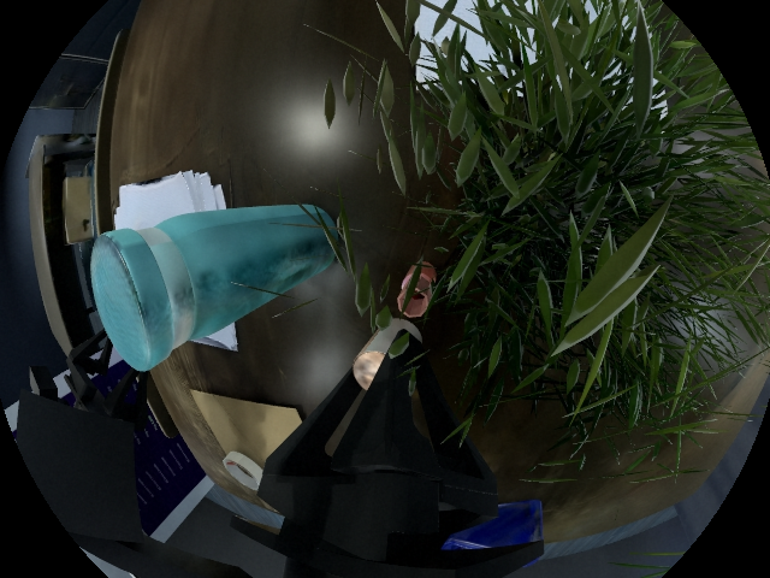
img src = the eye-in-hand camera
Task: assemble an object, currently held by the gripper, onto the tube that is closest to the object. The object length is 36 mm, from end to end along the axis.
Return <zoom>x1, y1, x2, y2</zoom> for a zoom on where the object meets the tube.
<zoom>360, 270, 490, 400</zoom>
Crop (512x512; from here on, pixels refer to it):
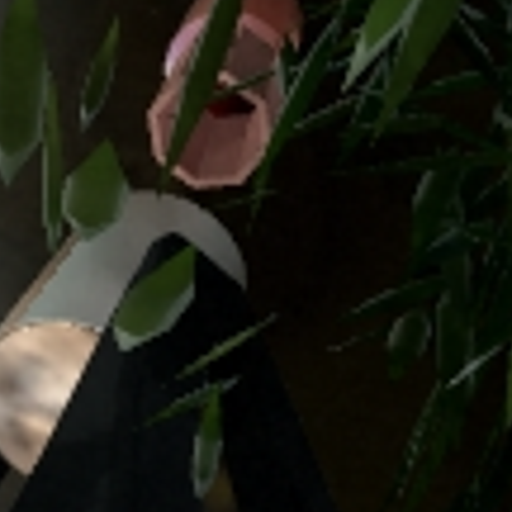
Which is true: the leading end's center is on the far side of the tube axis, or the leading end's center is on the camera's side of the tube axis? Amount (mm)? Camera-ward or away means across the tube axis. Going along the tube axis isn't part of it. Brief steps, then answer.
Leading end at (157,272), tube at (209,131)
Gap along the axis ≈ 29.9 mm
Pushed straight on, it lands at (186,191)
Its miss has a component of 64.8 px away from the camera
Scale that way ≈ 5.6 px/mm
Offset = 64.8 / 5.6 = 11.6 mm
Answer: 11.6 mm to the far side
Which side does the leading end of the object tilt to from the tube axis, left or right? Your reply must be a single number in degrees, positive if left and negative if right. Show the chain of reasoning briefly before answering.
Leading end at (157,272)
10 mm back along its center line: (137,307)
If it were straight, that would be at (145,306)
The difference has a component of 7.3 px left
At about 7.45 px/mm, that's 7.3 / 7.45 = 1.0 mm
Its back end leans asin(1.0 / 10) = 6° that way, so its leading end points right
Answer: -6
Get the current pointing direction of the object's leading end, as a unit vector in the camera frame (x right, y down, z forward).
[0.32, -0.31, 0.89]
